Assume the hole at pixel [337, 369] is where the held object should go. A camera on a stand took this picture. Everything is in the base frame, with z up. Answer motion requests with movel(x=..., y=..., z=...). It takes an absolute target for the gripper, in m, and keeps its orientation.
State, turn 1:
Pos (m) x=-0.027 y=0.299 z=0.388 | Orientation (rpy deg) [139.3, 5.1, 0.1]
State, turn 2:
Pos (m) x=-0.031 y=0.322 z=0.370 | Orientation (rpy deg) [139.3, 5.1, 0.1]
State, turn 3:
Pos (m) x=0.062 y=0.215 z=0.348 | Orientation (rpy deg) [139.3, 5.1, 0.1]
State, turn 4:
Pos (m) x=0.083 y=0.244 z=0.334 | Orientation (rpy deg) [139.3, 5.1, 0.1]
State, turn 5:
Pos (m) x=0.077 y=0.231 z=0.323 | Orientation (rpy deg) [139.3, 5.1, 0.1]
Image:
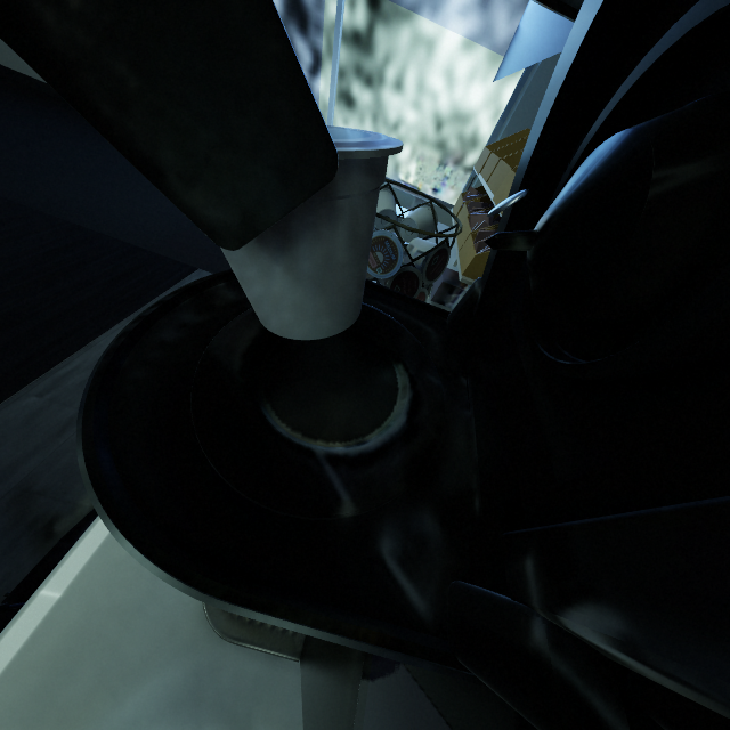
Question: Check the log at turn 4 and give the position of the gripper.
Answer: x=0.083 y=0.244 z=0.334
